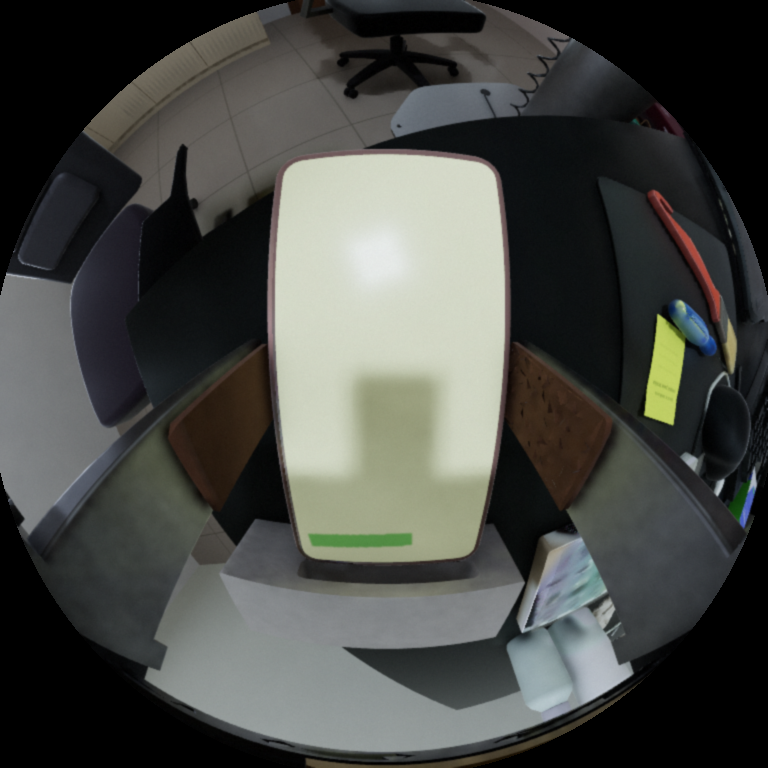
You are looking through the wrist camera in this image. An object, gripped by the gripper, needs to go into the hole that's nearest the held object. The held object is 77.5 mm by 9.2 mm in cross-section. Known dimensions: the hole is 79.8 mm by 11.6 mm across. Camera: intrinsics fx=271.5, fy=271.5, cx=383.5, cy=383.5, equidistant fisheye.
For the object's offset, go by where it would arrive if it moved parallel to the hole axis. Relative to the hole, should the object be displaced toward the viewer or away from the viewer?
Toward the viewer
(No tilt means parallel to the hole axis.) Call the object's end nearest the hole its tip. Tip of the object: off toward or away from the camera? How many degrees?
Away, 2°
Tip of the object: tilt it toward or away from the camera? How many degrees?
Toward, 2°
